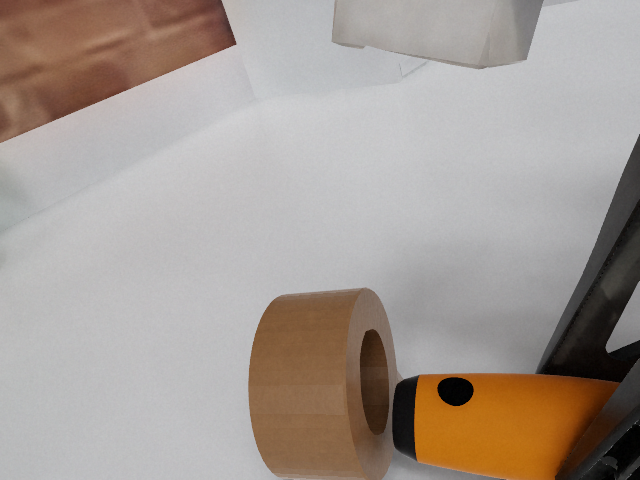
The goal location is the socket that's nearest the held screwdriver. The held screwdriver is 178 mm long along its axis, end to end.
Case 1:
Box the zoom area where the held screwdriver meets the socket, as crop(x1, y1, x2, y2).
crop(250, 100, 630, 480)
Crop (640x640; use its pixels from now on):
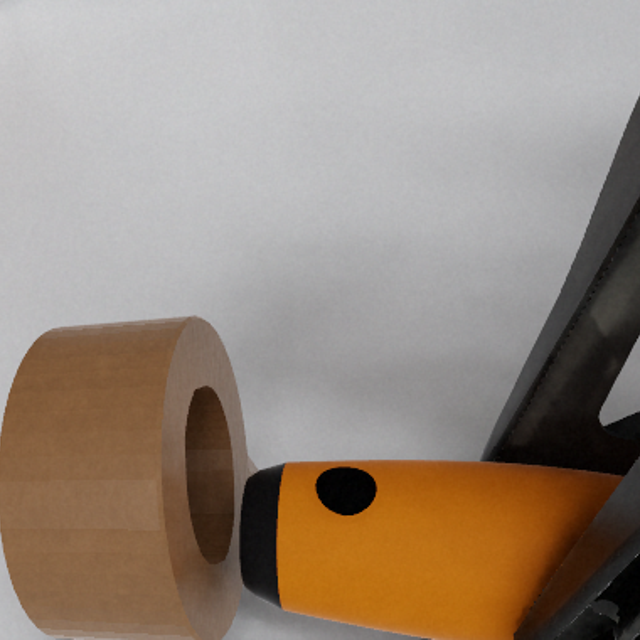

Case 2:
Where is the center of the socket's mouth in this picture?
(211, 472)

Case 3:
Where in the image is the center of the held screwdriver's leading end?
(246, 531)

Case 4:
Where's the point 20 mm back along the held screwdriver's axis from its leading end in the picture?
(376, 542)

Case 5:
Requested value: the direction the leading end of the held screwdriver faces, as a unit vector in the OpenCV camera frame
[-0.95, 0.02, 0.31]

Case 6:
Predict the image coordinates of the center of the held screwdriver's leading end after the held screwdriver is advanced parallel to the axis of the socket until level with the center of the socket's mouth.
(222, 531)

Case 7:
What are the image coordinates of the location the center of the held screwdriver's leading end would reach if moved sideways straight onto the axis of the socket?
(236, 472)

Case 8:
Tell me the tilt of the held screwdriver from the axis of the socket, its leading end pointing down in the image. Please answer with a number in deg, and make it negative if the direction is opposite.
-4.4

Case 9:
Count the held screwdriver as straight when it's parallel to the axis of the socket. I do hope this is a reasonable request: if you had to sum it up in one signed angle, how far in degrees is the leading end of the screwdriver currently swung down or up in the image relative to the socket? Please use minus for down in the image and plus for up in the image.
+4.4°

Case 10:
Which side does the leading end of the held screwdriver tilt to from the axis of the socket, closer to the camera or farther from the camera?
closer

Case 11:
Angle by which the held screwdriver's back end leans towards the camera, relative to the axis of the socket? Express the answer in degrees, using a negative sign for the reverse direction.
-4.2

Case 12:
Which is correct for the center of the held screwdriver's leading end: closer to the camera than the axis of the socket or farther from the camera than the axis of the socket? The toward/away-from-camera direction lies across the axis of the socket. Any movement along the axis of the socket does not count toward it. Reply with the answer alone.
farther
